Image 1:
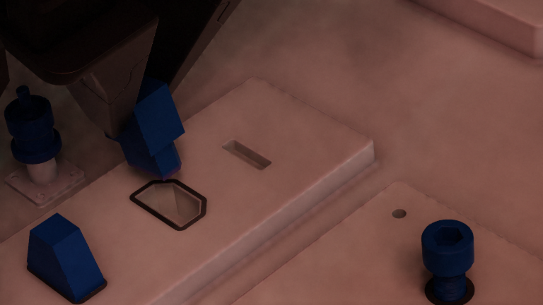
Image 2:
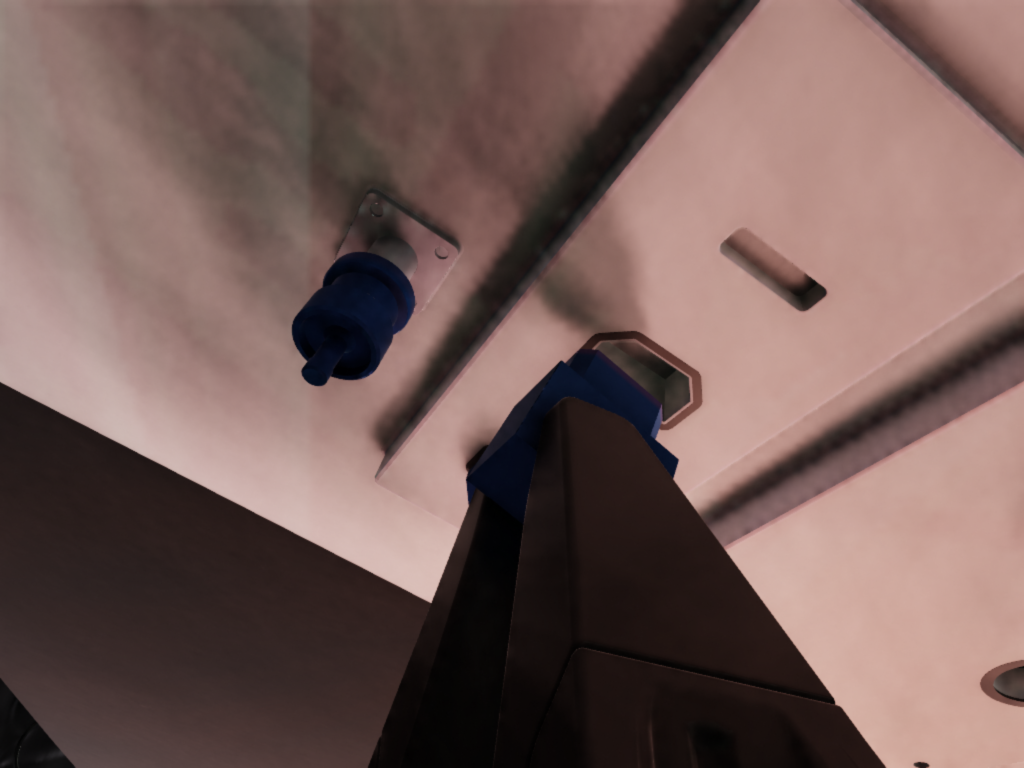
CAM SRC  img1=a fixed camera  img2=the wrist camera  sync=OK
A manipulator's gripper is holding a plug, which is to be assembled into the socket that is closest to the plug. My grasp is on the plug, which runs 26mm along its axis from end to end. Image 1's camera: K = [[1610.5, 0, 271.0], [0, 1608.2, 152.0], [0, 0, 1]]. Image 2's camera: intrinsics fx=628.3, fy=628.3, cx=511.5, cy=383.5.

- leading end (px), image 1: [156, 164]
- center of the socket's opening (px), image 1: [172, 201]
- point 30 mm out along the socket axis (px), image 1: [155, 116]
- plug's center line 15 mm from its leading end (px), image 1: [139, 120]
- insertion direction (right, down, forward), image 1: [0.10, 0.76, 0.64]
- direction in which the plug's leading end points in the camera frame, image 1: [0.27, 0.80, 0.53]
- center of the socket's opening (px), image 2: [641, 378]
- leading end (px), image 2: [613, 391]
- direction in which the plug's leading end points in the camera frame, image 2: [0.39, -0.55, 0.74]
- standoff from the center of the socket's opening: 0.91 cm
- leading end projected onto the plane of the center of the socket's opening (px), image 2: [618, 354]
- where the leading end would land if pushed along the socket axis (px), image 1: [161, 190]

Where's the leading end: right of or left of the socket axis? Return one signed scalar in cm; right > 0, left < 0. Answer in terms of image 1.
-0.22

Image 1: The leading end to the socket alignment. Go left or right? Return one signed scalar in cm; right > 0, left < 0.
0.22

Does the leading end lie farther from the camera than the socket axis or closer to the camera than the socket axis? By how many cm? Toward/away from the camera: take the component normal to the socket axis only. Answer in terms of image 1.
farther, 0.56 cm

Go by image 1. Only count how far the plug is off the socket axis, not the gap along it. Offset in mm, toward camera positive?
-5.6 mm

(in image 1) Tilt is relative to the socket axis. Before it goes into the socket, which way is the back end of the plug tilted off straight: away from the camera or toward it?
The back end is tilted 7.8° away from the camera.

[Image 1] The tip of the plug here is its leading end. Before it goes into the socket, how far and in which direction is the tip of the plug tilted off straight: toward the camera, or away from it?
7.8° toward the camera

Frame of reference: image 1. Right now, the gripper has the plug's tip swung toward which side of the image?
Right

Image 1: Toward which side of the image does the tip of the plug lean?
Right

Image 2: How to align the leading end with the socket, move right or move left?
right

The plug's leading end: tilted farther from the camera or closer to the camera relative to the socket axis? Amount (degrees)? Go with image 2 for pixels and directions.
farther, 4.0°

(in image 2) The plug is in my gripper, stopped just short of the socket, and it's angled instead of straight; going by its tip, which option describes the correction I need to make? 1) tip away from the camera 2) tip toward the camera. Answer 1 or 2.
2
